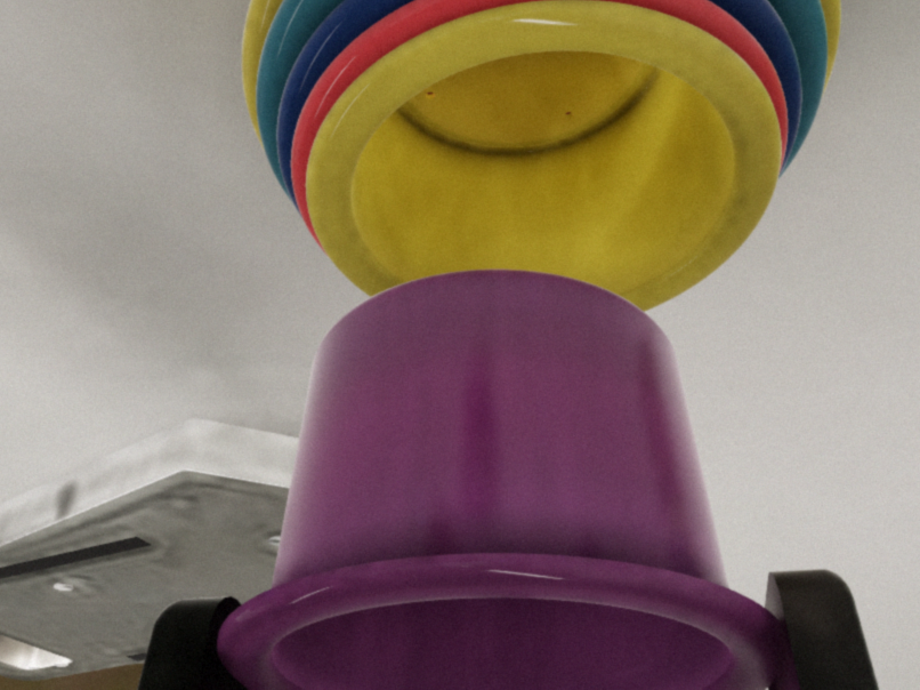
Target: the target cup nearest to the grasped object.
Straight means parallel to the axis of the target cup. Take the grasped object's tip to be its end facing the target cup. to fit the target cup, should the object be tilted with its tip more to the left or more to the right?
left
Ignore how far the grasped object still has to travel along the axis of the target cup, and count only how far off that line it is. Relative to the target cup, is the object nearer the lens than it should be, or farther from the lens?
Farther
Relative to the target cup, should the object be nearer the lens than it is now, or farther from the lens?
Nearer
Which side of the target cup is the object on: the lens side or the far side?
the far side
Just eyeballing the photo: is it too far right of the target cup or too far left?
It's too far left.
